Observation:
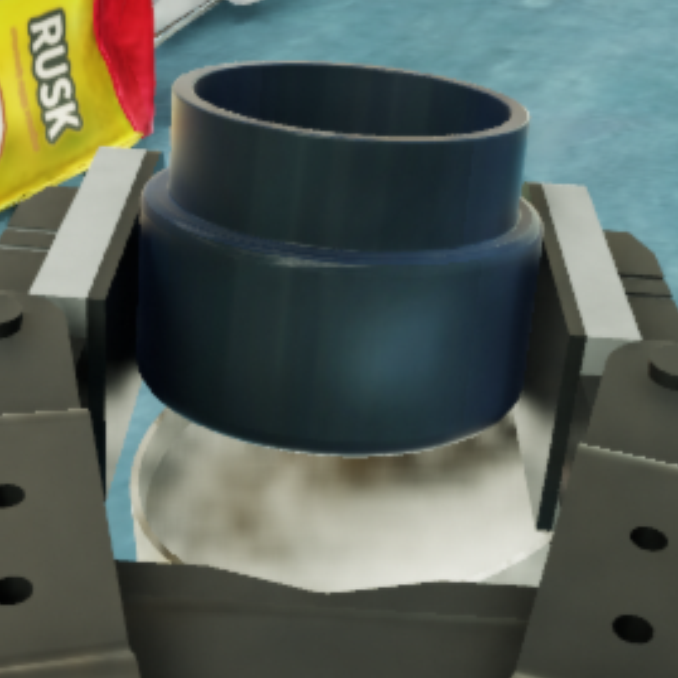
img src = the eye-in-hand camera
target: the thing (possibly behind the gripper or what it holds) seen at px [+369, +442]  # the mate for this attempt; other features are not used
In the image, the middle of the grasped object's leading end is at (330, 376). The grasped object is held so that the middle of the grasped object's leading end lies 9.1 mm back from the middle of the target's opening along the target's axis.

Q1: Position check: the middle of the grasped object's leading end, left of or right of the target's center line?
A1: left
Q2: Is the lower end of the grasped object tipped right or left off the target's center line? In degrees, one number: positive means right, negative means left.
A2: -12
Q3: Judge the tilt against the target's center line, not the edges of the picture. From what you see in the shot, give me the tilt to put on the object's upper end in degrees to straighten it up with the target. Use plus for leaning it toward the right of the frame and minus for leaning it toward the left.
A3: -12°
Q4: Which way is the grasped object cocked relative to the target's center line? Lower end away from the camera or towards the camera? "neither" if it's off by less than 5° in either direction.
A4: towards
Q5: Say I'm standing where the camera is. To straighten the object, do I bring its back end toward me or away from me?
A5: Toward
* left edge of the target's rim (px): (136, 477)
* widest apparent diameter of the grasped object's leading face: 383 px
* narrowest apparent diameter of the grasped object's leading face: 153 px
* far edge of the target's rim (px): (350, 324)
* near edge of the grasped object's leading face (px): (348, 464)
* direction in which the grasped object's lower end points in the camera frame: [-0.10, 0.94, 0.33]
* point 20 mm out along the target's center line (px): (347, 287)
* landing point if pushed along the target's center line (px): (340, 444)
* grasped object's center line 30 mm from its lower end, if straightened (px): (291, 121)
